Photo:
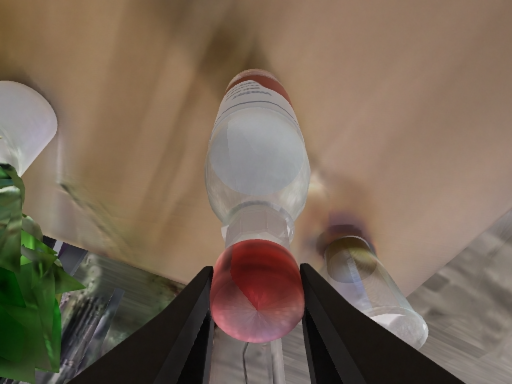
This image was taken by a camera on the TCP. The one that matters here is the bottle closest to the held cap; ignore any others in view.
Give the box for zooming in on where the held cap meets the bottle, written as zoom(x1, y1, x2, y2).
zoom(170, 190, 310, 330)
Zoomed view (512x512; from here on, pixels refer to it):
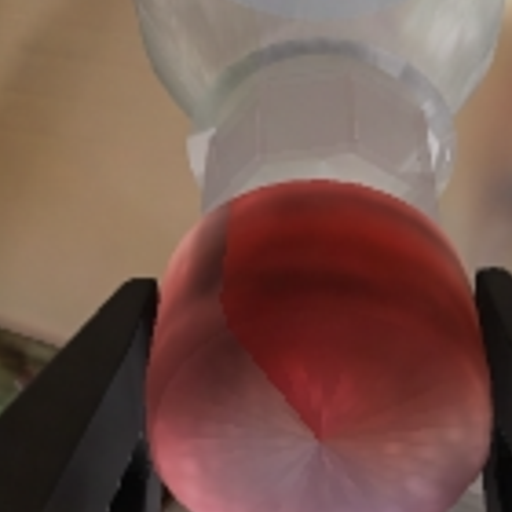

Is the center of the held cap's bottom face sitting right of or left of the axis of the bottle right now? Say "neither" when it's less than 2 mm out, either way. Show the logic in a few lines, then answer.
Leading end at (317, 313), bottle at (322, 238)
Gap along the axis ≈ 9.1 mm
Pushed straight on, it lands at (316, 249)
Its miss has a component of 6.7 px left
Scale that way ≈ 9.22 px/mm
Offset = 6.7 / 9.22 = 0.7 mm
Final answer: neither

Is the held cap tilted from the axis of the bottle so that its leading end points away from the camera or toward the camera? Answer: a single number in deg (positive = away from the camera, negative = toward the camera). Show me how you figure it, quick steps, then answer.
If it were straight, the held cap would be seen about 47° from end-on
It's seen about 40° from end-on
Its rear end leans 47 - 40 = 7° toward the camera, so its leading end points away from the camera
Final answer: 7

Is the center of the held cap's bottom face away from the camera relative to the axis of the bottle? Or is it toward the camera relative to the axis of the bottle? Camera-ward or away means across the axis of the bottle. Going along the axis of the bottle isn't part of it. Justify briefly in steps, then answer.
Leading end at (317, 313), bottle at (322, 238)
Gap along the axis ≈ 9.1 mm
Pushed straight on, it lands at (316, 249)
Its miss has a component of 10.8 px away from the camera
Scale that way ≈ 6.79 px/mm
Offset = 10.8 / 6.79 = 1.6 mm
Final answer: away

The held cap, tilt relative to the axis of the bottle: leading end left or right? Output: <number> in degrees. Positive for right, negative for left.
-1

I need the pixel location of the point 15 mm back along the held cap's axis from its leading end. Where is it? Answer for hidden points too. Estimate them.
(321, 423)

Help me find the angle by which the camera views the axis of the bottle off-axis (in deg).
44 degrees

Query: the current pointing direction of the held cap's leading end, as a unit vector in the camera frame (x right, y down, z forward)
[-0.02, -0.42, 0.91]
